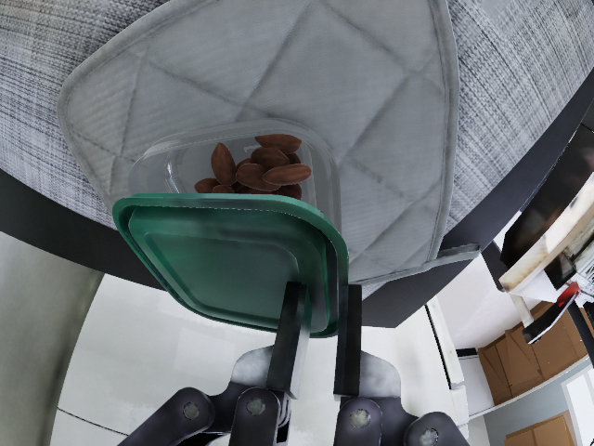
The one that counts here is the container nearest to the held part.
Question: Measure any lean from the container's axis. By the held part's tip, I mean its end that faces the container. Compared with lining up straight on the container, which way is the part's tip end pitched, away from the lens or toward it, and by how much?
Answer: Toward the lens, 8°
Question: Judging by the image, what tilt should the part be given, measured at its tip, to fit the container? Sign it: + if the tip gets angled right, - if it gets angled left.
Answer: -12°
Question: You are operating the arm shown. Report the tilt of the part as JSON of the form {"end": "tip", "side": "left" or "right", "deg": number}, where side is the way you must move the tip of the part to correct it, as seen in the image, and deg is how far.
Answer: {"end": "tip", "side": "left", "deg": 12}
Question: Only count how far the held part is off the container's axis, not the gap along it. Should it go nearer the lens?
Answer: Yes
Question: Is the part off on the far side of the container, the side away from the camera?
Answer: Yes
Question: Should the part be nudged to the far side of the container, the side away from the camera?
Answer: No
